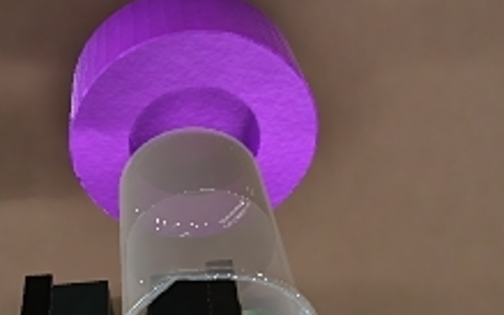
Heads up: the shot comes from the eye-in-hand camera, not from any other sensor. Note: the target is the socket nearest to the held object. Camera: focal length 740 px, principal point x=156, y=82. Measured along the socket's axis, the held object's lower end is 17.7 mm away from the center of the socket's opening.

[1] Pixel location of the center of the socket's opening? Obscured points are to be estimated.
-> x=194, y=143
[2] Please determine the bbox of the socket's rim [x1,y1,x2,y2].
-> [128, 86, 260, 195]
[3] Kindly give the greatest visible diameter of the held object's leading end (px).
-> 133
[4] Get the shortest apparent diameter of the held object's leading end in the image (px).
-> 105
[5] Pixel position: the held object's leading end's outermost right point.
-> x=255, y=168
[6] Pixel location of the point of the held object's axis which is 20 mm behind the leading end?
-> x=198, y=236
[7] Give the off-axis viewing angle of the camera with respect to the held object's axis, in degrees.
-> 38
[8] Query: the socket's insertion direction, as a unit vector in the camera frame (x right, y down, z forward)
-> [-0.06, -0.50, 0.87]
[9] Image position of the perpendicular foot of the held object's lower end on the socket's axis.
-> x=202, y=185
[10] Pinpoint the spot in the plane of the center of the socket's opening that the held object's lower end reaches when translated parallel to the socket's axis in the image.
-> x=182, y=138
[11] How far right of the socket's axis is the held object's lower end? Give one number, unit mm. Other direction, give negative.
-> -2.9
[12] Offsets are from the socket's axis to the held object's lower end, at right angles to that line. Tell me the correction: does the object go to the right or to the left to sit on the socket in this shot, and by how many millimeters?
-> To the right, 2.9 millimeters
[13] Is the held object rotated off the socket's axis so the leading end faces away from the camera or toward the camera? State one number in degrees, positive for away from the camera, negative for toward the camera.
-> 0
